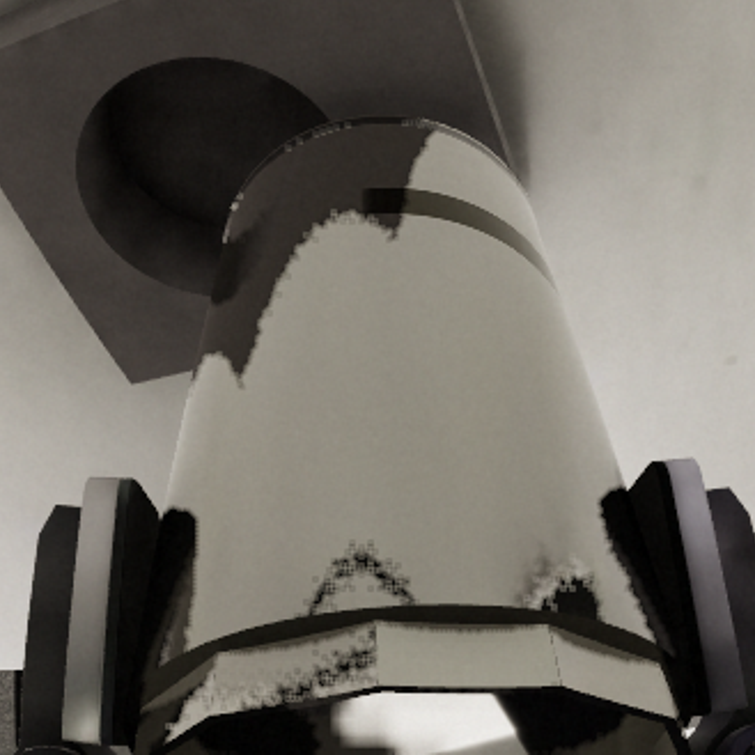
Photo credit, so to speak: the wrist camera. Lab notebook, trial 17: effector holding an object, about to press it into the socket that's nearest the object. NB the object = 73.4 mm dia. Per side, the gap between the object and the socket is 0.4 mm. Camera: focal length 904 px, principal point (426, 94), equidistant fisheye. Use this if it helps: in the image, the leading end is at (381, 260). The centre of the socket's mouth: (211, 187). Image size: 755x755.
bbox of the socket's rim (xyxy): [75, 58, 352, 296]
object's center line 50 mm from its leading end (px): (389, 402)
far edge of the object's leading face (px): (359, 380)
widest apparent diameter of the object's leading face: 314 px
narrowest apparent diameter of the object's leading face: 265 px
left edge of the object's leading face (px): (224, 238)
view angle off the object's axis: 32°
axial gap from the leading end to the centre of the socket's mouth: 28.9 mm
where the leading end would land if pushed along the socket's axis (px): (380, 192)
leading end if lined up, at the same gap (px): (193, 254)
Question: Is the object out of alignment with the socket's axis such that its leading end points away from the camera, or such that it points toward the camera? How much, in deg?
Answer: away, 5°
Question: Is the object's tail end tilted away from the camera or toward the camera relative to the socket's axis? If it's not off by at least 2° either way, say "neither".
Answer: toward
